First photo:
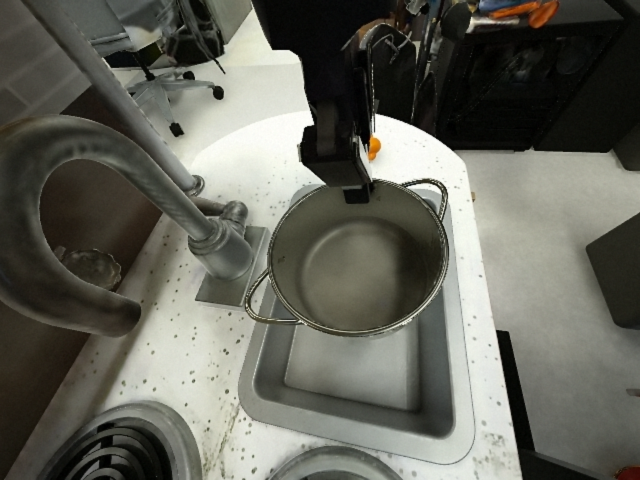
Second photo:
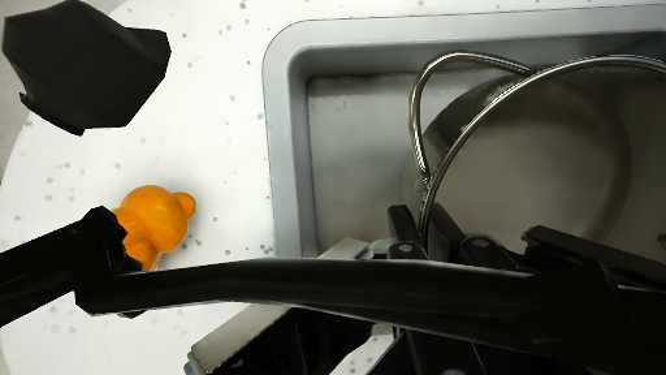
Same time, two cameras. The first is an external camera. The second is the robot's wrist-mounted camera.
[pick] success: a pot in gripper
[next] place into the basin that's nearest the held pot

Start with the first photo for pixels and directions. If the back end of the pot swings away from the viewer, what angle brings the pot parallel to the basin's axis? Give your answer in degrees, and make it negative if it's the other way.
-1

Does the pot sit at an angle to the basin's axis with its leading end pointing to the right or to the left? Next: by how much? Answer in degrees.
right, 7°

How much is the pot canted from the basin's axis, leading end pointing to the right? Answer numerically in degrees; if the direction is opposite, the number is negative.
7

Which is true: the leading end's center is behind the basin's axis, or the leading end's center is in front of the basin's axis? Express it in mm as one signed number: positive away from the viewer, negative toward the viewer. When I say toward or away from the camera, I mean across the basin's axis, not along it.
-1.2

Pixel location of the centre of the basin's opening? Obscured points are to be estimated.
(358, 281)

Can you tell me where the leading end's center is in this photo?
(359, 275)

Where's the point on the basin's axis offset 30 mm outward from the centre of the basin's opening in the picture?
(358, 268)

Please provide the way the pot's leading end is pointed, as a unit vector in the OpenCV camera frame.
[0.23, 0.52, 0.82]

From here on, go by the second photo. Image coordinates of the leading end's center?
(504, 184)

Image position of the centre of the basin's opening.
(488, 181)

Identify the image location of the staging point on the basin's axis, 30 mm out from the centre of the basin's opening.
(515, 190)

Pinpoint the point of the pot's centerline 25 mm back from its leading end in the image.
(529, 198)

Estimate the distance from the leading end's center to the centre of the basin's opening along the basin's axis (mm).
16.5 mm

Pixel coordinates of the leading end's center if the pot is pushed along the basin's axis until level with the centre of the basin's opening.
(490, 179)

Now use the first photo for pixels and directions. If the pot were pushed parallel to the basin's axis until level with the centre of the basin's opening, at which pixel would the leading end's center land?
(359, 282)
